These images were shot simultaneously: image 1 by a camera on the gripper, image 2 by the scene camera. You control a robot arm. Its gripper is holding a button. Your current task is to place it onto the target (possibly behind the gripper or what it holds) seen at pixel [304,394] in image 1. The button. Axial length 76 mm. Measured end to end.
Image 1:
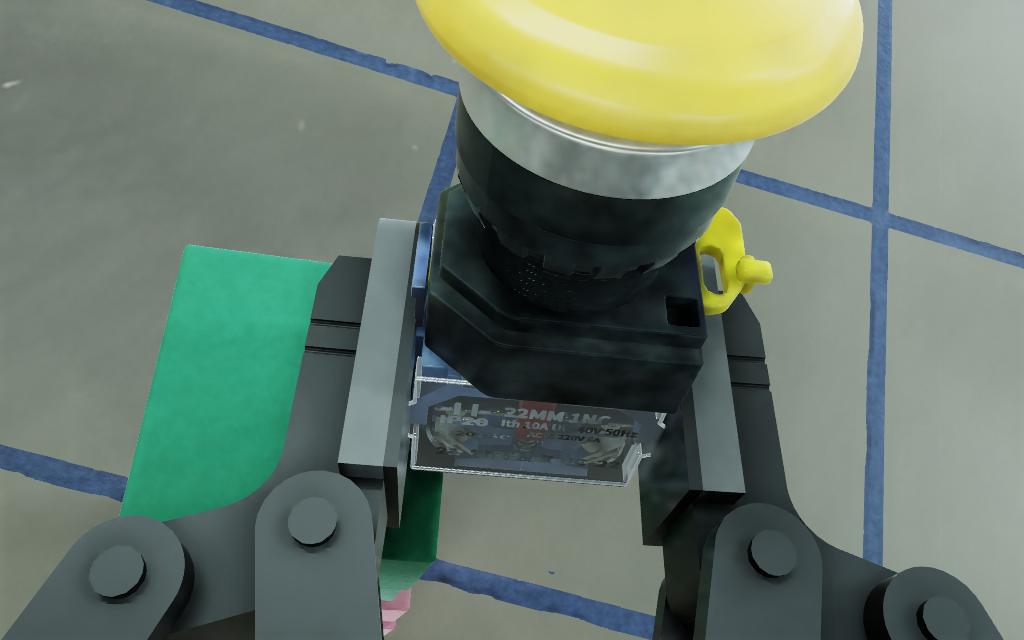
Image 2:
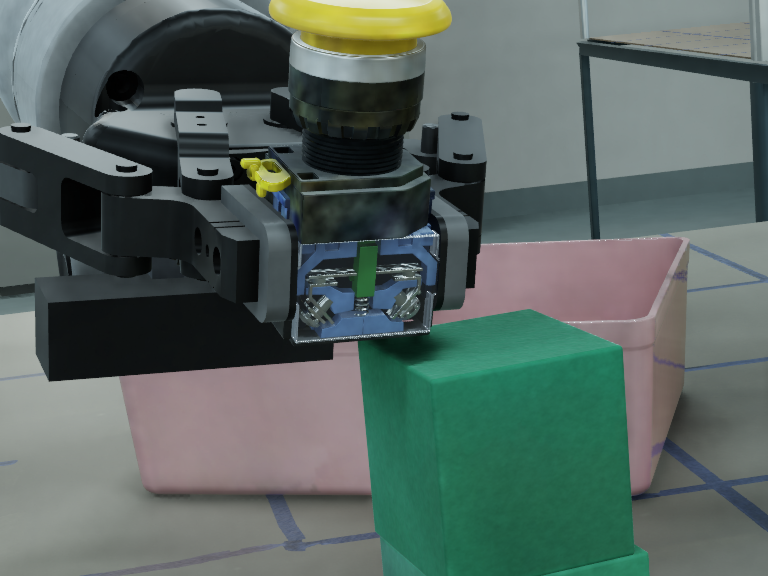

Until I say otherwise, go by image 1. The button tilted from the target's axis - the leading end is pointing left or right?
right
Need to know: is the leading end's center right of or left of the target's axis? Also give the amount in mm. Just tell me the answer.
right, 33 mm
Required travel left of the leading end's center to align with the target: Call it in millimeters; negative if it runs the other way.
33
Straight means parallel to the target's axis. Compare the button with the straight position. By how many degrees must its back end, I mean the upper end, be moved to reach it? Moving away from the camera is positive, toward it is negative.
-12.2°
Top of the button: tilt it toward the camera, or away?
Toward
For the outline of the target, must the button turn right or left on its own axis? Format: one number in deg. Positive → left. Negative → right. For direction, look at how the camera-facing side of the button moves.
-0.9
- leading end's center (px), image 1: (521, 402)
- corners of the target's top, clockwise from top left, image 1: (183, 240), (461, 277), (437, 563), (110, 539)
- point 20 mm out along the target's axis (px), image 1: (298, 350)
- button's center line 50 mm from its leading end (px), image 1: (583, 162)
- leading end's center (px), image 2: (344, 318)
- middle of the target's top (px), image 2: (485, 341)
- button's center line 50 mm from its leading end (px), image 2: (357, 105)
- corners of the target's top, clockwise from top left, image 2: (355, 337), (531, 307), (625, 345), (430, 380)
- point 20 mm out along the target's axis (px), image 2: (478, 257)
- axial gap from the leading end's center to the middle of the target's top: 11 mm
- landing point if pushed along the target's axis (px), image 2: (349, 363)
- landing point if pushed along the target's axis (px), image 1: (508, 421)
